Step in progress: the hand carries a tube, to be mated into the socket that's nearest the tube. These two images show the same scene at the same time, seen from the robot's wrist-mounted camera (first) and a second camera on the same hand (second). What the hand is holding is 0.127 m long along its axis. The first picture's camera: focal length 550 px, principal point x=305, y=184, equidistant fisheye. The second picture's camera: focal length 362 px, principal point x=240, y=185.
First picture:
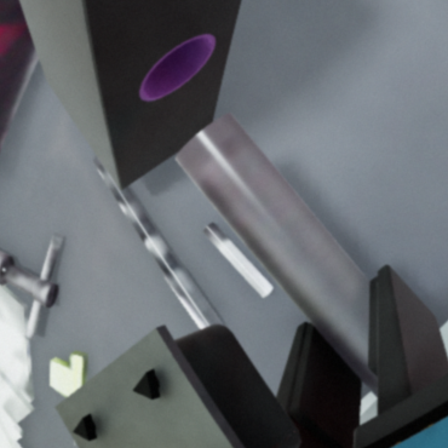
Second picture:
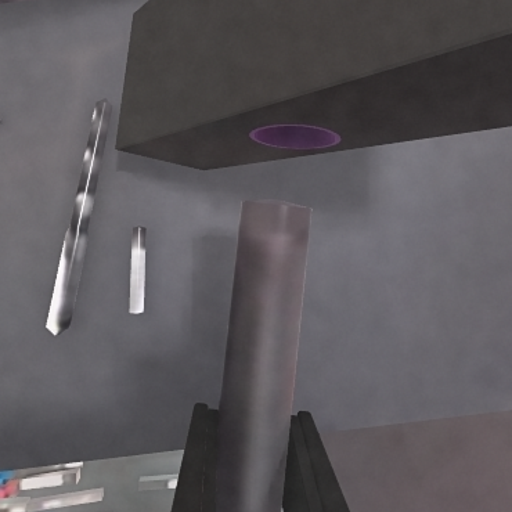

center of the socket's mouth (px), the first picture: x=178, y=68
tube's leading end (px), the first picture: x=200, y=132
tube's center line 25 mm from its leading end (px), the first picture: x=255, y=201
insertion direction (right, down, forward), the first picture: [-0.63, -0.77, 0.09]
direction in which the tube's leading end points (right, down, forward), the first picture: [-0.63, -0.77, -0.02]
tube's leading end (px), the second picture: x=277, y=199
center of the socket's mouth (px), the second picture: x=294, y=138
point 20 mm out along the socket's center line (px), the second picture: x=290, y=200
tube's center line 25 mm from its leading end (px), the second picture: x=268, y=284
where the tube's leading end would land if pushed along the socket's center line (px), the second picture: x=281, y=132
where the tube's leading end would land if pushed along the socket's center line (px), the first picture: x=159, y=79
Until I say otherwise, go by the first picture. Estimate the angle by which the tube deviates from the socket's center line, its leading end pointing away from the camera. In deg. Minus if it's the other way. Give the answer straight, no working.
-6
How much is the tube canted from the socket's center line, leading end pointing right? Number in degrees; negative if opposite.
-1
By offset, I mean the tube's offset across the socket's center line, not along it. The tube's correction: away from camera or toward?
Away from the camera.
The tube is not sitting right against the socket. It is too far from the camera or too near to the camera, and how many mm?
Too near to the camera, by 2.4 mm.
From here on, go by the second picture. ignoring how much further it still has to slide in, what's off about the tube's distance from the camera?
it's too close
